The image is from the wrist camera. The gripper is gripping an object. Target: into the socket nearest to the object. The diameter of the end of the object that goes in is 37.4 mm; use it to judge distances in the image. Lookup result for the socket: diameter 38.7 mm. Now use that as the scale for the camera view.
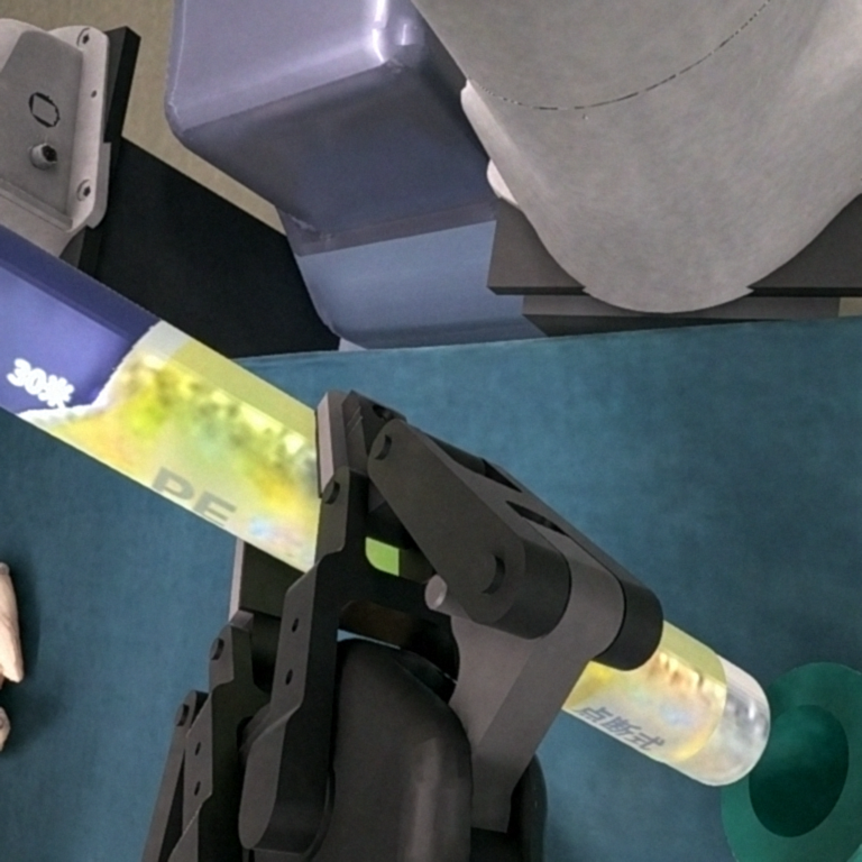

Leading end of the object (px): [725, 727]
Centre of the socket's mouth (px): [795, 767]
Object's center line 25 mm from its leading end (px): [664, 693]
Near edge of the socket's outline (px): [841, 793]
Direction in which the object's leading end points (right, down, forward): [0.83, 0.51, 0.23]
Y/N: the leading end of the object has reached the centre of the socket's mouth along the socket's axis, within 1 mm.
No
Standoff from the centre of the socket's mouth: 14.5 mm
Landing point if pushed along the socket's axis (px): [764, 750]
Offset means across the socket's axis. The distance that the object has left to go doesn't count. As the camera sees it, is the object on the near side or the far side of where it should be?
the far side
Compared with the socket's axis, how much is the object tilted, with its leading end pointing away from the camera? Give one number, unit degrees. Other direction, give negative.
12
